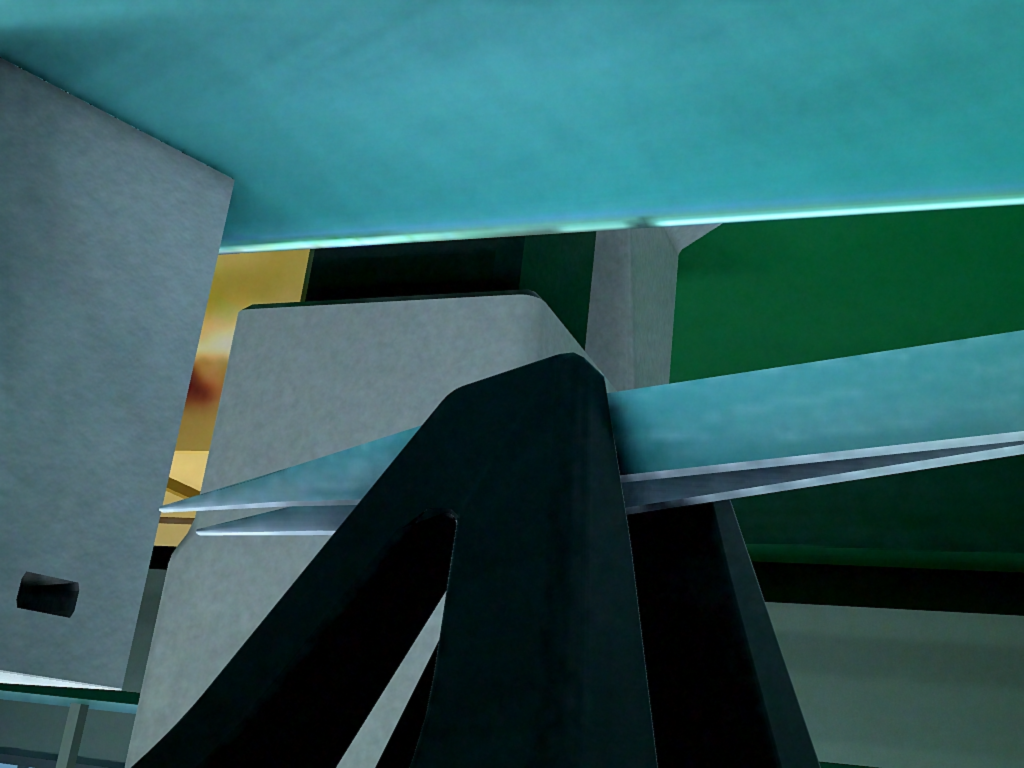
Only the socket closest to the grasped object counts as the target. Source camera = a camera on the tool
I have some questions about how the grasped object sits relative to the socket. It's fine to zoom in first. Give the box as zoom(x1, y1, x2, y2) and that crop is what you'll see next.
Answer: zoom(0, 268, 500, 768)
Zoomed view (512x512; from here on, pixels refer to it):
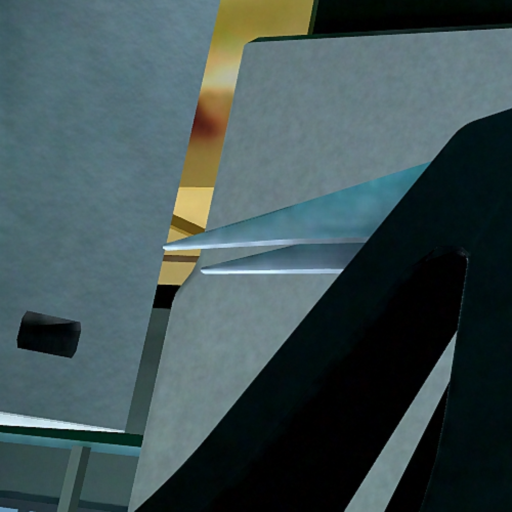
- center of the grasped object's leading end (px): [185, 258]
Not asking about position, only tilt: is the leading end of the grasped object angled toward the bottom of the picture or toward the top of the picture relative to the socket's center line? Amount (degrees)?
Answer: down, 1 deg
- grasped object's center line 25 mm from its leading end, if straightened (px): [325, 240]
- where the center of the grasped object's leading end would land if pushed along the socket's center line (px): [44, 277]
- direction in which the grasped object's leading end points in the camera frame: [-0.72, 0.16, 0.67]
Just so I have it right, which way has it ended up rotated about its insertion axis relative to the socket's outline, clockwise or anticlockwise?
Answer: Clockwise
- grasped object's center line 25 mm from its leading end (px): [323, 237]
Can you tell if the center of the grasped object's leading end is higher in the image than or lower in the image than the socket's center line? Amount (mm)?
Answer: higher, 7 mm
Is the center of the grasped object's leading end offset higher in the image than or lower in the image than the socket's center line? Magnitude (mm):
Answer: higher, 7 mm
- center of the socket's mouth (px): [49, 334]
